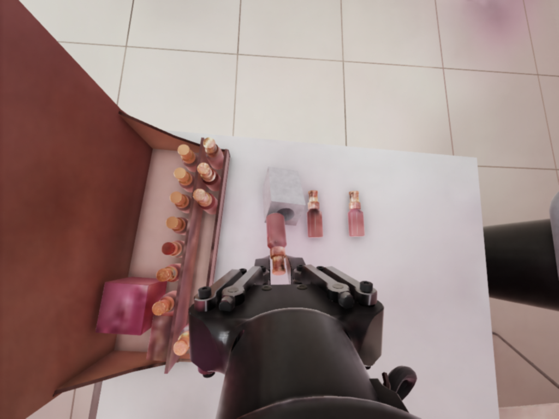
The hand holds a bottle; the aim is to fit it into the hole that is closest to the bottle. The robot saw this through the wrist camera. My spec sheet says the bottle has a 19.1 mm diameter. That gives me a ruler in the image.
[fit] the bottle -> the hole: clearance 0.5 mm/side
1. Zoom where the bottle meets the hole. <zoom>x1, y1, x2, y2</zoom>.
<zoom>220, 200, 340, 320</zoom>
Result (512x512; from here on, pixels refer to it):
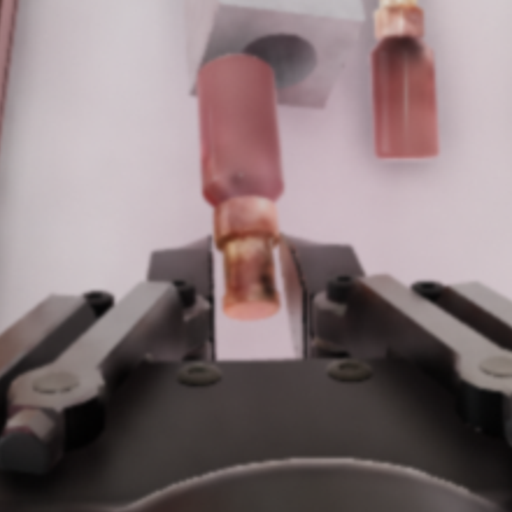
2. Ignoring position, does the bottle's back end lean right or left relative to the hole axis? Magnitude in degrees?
2 degrees left
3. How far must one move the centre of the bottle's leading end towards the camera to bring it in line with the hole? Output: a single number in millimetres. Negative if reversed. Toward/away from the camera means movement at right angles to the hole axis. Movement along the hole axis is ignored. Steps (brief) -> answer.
Leading end at [235, 71], hole at [277, 62]
Gap along the axis ≈ 4.3 mm
Pushed straight in, it lands at [233, 58]
Its miss has a component of 8.2 px towards the camera
Scale that way ≈ 2.71 px/mm
Offset = 8.2 / 2.71 = 3.0 mm
Answer: -3.0
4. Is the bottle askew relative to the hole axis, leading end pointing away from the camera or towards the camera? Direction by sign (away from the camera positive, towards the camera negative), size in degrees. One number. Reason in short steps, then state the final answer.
Leading end at [235, 71]
50 mm back along its center line: [249, 268]
If it were straight, that would be at [252, 249]
The difference has a component of 22.8 px away from the camera
At about 2.49 px/mm, that's 22.8 / 2.49 = 9.2 mm
Its back end leans asin(9.2 / 50) = 11° that way, so its leading end points towards the camera
Answer: -11
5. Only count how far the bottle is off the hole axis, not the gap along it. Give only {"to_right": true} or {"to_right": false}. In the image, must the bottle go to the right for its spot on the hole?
{"to_right": true}
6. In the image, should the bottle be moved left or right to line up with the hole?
Right
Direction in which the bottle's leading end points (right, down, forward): [-0.07, -0.84, 0.54]
